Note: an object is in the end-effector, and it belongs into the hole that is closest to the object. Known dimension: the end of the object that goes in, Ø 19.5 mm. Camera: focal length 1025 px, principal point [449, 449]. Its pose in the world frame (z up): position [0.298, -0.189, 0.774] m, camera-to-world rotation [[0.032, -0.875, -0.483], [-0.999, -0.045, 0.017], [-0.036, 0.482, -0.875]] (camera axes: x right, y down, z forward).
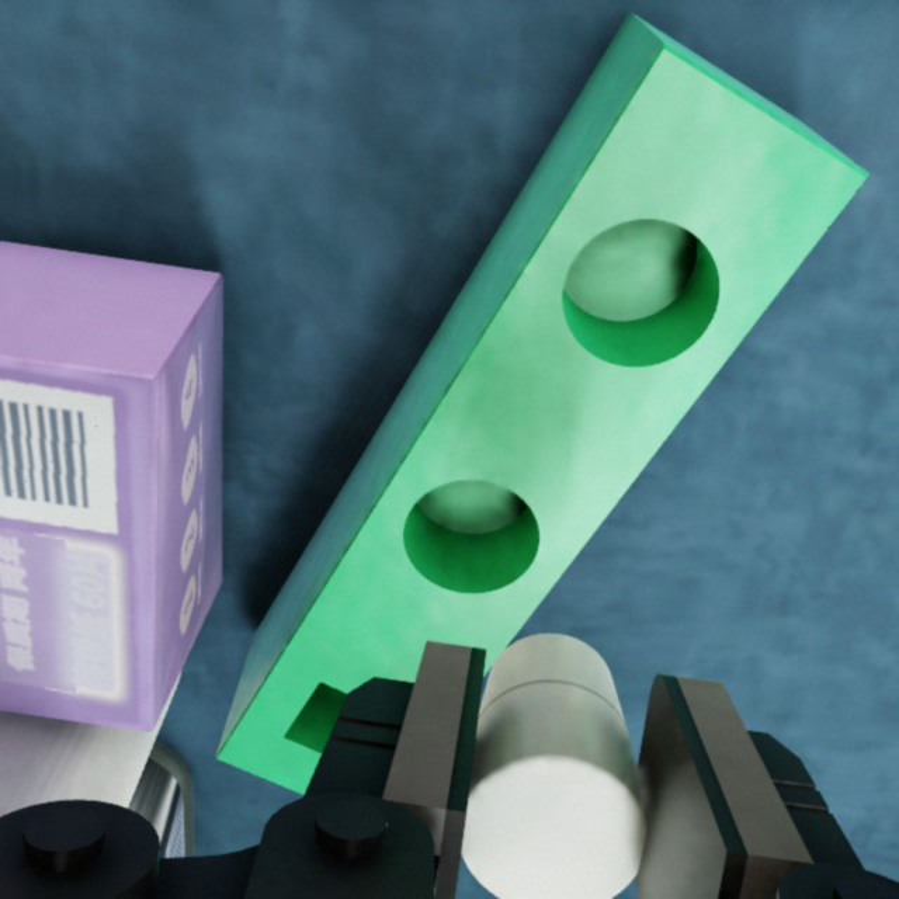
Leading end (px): [550, 687]
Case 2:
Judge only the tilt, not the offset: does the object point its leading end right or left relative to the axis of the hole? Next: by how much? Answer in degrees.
2.5° right
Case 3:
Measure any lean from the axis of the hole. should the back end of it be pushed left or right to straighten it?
right
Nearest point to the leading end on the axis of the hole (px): [466, 674]
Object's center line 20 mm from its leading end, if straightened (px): [558, 804]
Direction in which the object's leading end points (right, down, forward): [0.09, -0.32, 0.94]
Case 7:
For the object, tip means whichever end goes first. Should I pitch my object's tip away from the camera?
No.
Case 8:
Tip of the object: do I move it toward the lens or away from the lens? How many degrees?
Toward the lens, 10.3°
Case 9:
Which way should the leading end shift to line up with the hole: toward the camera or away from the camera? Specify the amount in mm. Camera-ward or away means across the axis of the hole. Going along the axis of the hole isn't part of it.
2.4 mm toward
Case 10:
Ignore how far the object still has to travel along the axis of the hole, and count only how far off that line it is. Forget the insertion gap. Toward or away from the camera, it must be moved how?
Toward the camera
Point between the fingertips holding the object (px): [560, 770]
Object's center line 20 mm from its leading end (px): [551, 780]
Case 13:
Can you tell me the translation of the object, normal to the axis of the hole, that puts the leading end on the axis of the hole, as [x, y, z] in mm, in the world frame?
[1.6, 11.2, 0.0]
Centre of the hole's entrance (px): [471, 538]
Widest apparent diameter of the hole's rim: 137 px
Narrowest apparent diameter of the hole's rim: 113 px
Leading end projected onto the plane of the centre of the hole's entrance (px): [540, 549]
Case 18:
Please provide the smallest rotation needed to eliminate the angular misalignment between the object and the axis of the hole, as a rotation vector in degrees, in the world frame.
[3, -10, 0]
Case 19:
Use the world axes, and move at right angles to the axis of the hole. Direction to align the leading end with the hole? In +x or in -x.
+x
